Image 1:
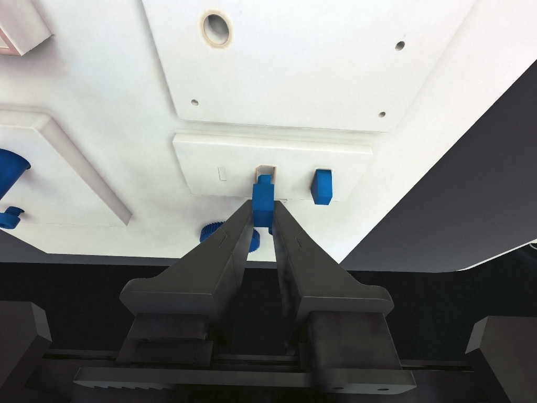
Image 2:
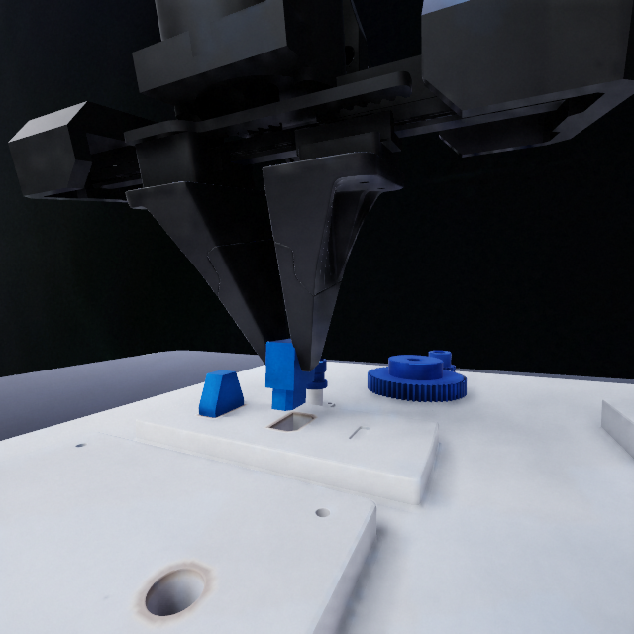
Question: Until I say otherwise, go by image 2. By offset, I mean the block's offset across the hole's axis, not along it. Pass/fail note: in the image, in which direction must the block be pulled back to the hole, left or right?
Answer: Right
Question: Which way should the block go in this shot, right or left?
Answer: It should go right.
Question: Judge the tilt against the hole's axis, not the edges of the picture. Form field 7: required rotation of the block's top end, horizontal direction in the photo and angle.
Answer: Left, 1.8°
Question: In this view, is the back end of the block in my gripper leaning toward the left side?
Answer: No
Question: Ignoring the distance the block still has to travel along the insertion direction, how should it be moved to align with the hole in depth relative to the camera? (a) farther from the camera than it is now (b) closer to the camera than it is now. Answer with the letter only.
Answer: a
